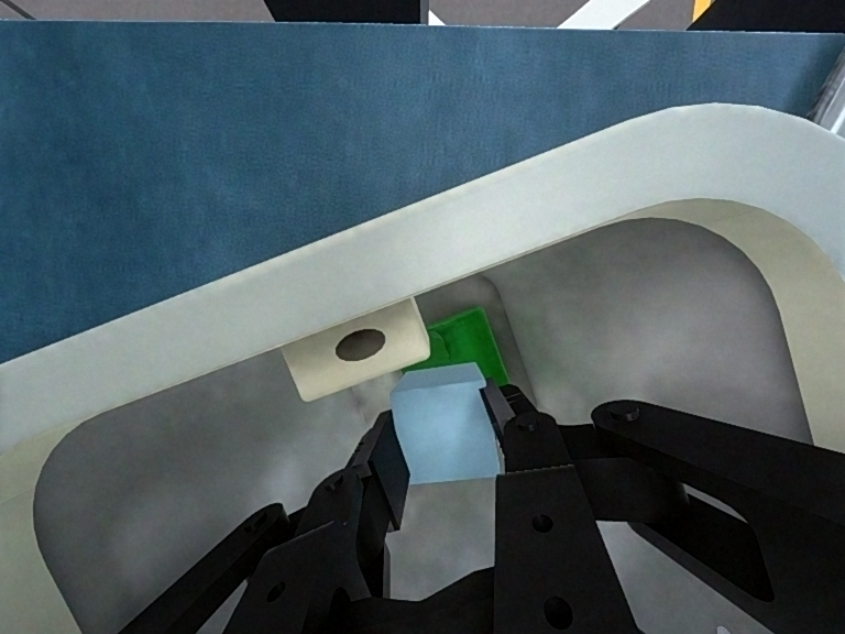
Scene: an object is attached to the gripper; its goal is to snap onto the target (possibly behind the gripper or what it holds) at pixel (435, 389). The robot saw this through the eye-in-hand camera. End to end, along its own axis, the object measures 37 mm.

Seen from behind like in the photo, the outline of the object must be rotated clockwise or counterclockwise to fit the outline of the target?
counterclockwise

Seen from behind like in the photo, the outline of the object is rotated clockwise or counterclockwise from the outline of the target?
clockwise

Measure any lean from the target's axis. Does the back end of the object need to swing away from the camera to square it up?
Yes

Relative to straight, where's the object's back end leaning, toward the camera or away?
It's leaning toward the camera.

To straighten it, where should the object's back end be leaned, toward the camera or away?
It should be leaned away from the camera.

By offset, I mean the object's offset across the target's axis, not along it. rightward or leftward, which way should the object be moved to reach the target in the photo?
leftward

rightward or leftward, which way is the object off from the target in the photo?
rightward

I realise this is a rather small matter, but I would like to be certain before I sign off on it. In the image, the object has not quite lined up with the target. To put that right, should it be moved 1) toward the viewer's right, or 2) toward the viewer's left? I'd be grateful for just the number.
2

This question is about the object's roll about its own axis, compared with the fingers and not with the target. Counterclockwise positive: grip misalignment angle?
-11°

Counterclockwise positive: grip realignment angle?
+11°

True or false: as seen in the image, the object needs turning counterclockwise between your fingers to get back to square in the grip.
True

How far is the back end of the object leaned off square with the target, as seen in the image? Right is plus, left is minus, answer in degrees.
-5°
